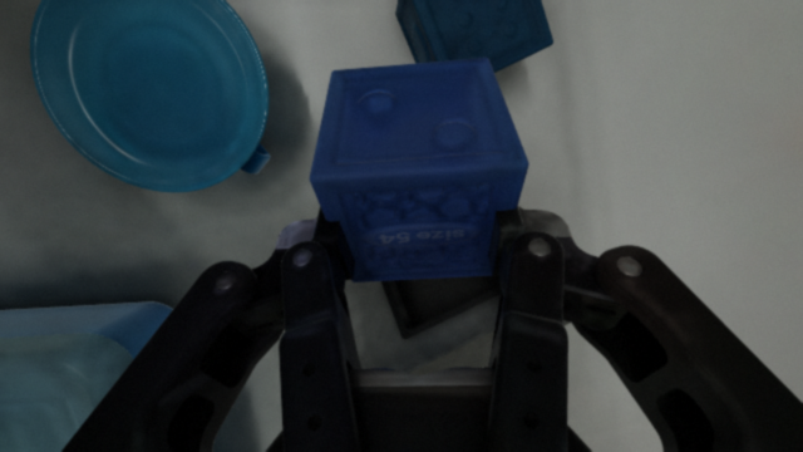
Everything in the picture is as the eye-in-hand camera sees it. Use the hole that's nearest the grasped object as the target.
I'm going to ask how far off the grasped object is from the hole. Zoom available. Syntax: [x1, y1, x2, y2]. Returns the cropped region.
[230, 0, 610, 380]
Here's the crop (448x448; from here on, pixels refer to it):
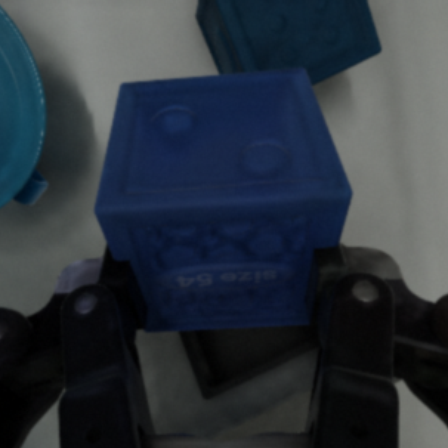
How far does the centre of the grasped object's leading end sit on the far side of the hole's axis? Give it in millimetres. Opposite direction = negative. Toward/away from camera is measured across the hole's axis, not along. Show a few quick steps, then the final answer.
Leading end at (224, 262), hole at (249, 294)
Gap along the axis ≈ 18.1 mm
Pushed straight in, it lands at (237, 291)
Its miss has a component of 7.9 px to the far side
Scale that way ≈ 2.14 px/mm
Offset = 7.9 / 2.14 = 3.7 mm
Final answer: +3.7
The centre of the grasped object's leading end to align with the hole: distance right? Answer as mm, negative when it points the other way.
+3.7
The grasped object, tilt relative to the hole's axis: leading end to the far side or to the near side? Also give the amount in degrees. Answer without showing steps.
far side, 4 deg
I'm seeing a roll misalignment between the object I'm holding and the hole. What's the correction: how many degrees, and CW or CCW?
19° CCW
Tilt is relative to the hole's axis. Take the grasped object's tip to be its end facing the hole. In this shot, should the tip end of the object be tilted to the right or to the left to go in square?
It should be tilted to the right.
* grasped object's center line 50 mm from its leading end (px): (217, 138)
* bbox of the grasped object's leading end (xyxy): [143, 203, 317, 336]
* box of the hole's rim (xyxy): [165, 218, 357, 391]
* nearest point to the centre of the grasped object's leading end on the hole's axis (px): (237, 265)
